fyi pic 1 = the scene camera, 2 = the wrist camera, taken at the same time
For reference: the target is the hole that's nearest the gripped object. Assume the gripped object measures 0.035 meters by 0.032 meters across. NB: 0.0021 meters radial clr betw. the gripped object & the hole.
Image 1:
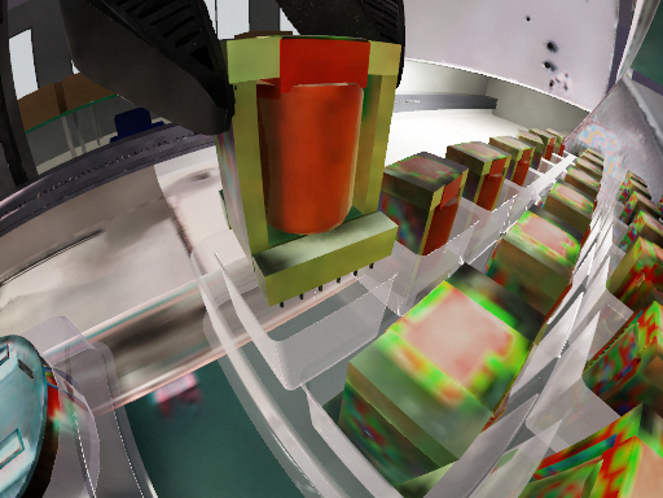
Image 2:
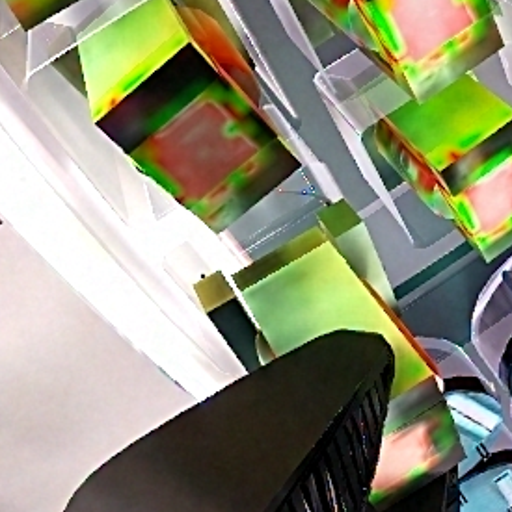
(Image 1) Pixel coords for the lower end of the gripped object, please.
x=300, y=248
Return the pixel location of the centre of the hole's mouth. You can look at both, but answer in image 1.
x=301, y=258
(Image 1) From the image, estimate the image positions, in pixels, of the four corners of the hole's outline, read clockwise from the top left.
x=210, y=247, x=318, y=206, x=404, y=269, x=272, y=345
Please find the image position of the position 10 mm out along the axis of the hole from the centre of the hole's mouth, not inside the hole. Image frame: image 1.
x=299, y=228
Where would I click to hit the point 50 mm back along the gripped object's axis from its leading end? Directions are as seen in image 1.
x=300, y=47
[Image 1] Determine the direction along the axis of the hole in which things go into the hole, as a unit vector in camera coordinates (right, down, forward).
[-0.03, 0.78, 0.63]
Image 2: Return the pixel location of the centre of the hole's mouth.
x=280, y=267
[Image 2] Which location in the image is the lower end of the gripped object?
x=286, y=276
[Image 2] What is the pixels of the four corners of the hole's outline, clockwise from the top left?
x=156, y=259, x=322, y=156, x=388, y=272, x=246, y=360
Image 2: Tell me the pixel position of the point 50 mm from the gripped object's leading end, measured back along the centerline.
x=398, y=442
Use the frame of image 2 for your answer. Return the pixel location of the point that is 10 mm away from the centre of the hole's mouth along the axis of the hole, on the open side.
x=296, y=296
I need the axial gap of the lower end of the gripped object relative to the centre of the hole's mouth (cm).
0.34 cm
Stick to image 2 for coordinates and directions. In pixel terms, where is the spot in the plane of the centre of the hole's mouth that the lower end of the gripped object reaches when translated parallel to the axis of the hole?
x=280, y=267
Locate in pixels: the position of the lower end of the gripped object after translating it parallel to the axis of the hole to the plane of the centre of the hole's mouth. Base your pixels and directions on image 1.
x=301, y=258
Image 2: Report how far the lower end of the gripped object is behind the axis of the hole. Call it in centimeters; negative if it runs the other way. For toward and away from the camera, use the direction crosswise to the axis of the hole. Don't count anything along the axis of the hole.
0.00
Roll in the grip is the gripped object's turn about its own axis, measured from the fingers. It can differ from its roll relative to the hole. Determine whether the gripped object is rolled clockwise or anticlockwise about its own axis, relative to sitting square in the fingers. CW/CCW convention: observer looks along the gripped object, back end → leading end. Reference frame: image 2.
Clockwise
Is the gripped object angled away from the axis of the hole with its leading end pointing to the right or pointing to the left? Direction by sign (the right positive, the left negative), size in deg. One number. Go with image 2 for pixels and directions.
-3
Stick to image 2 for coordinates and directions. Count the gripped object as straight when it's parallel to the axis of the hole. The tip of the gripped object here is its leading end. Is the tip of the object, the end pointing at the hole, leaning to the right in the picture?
No
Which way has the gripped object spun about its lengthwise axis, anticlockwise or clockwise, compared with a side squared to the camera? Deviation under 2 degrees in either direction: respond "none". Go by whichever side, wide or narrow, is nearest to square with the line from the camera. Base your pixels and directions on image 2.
Clockwise
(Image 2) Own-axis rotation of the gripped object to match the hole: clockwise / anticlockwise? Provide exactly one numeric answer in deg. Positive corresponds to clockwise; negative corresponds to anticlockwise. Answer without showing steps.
-5
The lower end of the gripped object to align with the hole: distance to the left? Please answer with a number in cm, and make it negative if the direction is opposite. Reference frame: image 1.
0.00
